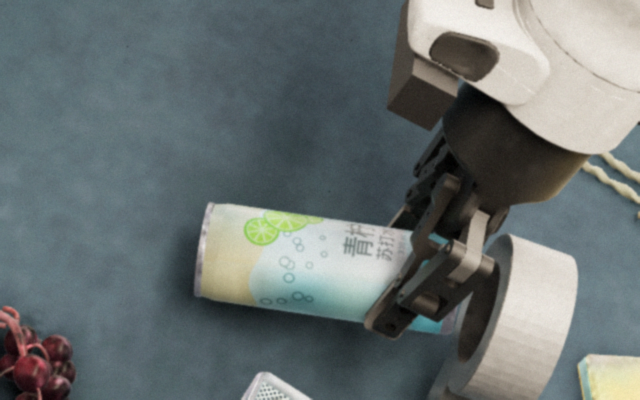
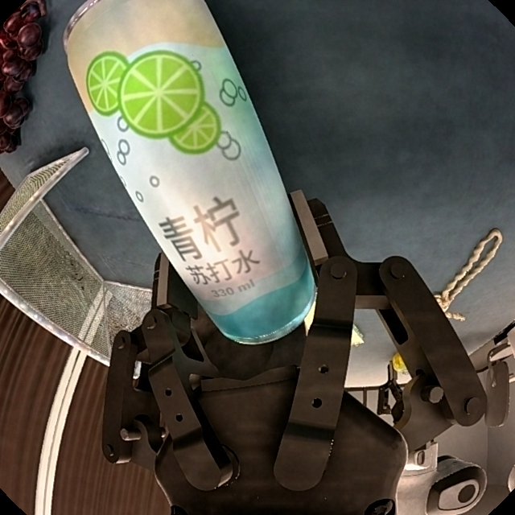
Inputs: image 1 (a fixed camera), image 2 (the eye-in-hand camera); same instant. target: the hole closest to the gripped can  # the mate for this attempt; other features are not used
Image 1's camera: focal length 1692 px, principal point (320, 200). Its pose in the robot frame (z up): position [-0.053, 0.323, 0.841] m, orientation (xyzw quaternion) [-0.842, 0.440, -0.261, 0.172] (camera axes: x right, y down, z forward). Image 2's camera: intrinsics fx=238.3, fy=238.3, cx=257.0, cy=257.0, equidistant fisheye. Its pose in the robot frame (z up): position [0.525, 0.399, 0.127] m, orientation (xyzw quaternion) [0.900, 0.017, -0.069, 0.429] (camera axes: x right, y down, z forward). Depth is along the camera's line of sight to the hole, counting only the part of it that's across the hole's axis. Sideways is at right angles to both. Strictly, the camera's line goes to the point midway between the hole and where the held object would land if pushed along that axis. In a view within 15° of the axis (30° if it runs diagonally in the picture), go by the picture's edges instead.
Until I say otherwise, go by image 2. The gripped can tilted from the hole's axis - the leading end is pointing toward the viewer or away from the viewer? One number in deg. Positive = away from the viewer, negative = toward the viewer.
-12
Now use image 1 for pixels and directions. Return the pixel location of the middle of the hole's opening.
(478, 312)
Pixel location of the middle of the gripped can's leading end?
(457, 287)
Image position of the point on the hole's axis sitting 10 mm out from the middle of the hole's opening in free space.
(461, 306)
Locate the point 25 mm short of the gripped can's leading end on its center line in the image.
(413, 280)
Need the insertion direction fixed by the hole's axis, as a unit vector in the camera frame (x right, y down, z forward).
[0.94, 0.33, 0.12]
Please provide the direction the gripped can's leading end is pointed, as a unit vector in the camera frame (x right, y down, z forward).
[0.99, 0.15, -0.02]
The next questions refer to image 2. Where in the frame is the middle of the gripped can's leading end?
(264, 301)
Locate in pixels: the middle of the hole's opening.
(223, 341)
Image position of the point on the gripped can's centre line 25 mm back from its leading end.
(246, 265)
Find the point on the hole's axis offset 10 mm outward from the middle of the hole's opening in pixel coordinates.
(214, 334)
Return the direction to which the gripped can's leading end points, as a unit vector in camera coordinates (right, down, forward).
[0.36, 0.78, 0.52]
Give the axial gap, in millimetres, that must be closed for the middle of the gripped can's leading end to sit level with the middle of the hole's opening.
9.1 mm
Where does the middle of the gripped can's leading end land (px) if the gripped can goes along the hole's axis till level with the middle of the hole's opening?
(269, 309)
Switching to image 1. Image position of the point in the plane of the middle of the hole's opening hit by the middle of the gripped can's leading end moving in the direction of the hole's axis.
(472, 292)
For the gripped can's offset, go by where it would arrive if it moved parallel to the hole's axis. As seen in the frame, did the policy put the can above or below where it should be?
Above
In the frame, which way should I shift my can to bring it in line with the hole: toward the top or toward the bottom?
bottom
